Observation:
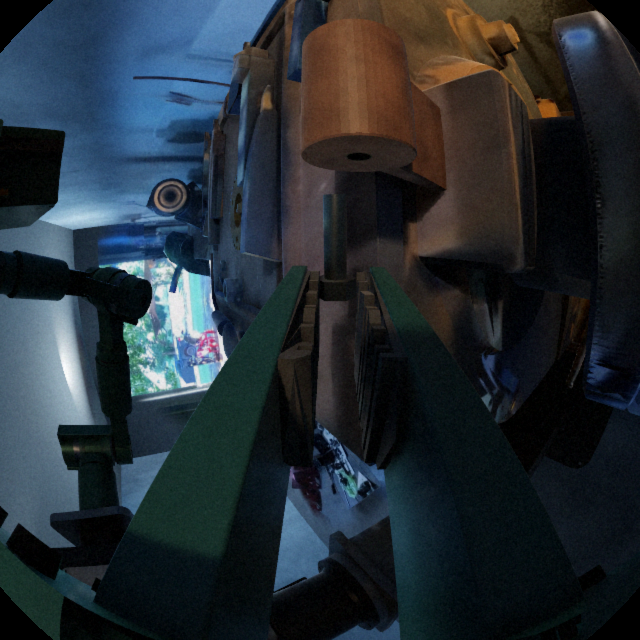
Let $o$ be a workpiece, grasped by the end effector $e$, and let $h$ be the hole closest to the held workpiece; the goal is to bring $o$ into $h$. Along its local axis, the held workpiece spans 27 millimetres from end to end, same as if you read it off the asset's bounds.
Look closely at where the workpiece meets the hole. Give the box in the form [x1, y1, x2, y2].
[220, 60, 460, 300]
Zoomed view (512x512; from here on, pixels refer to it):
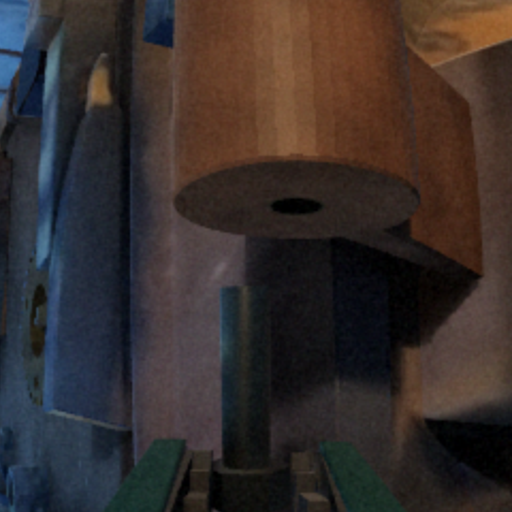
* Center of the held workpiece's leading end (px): [244, 287]
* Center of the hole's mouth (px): [296, 206]
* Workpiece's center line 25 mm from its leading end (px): [246, 487]
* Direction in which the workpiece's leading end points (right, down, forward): [-0.02, -0.93, -0.37]
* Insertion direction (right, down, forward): [-0.01, -0.97, -0.23]
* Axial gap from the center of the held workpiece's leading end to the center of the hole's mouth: 12 mm
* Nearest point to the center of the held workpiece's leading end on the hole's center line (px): [297, 295]
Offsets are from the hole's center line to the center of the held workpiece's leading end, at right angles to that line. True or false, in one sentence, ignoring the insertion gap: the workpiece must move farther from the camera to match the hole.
True, it must move farther from the camera.
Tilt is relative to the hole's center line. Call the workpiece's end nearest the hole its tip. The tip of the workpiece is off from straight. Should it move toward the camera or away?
away
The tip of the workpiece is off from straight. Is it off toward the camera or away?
toward
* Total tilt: 9°
